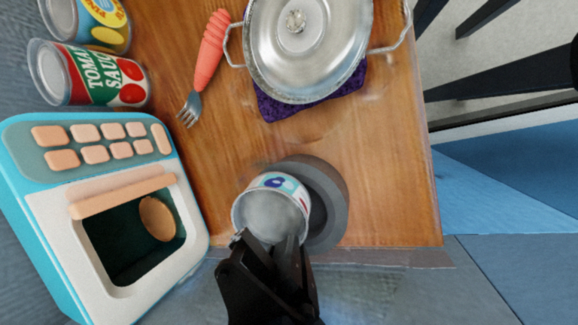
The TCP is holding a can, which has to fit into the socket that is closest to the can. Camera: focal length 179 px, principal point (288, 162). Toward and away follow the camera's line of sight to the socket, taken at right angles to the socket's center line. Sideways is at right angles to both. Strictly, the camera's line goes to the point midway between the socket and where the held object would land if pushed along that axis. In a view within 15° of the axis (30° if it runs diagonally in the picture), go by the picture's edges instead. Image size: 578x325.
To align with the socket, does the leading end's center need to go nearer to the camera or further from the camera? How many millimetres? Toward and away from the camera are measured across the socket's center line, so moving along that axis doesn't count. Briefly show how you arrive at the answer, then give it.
Leading end at (277, 202), socket at (293, 211)
Gap along the axis ≈ 8.0 mm
Pushed straight in, it lands at (280, 198)
Its miss has a component of 2.0 px nearer to the camera
Scale that way ≈ 0.81 px/mm
Offset = 2.0 / 0.81 = 2.5 mm
Final answer: Further, 2.5 mm
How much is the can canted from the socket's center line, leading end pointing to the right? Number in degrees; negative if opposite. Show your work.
Leading end at (277, 202)
30 mm back along its center line: (268, 221)
If it were straight, that would be at (263, 218)
The difference has a component of 6.4 px to the right
At about 1.21 px/mm, that's 6.4 / 1.21 = 5.3 mm
Its tail end leans asin(5.3 / 30) = 10° that way, so its leading end points to the left
Final answer: -10
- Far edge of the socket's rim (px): (277, 231)
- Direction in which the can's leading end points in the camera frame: [0.19, -0.33, 0.92]
